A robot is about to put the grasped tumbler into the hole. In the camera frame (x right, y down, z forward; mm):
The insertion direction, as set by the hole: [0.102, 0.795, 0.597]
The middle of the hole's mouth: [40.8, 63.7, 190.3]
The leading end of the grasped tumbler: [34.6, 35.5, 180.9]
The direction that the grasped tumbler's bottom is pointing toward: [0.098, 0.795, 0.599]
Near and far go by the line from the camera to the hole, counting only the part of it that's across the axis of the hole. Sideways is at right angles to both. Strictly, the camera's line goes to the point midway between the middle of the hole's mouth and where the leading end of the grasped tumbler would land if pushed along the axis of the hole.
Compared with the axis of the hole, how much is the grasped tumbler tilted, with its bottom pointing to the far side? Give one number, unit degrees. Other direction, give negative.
+0.1
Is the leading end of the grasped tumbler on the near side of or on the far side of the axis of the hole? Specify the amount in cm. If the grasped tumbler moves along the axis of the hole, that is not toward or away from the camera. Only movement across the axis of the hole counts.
Far side, 0.86 cm
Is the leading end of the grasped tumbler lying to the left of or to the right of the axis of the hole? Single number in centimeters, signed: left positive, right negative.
+0.50
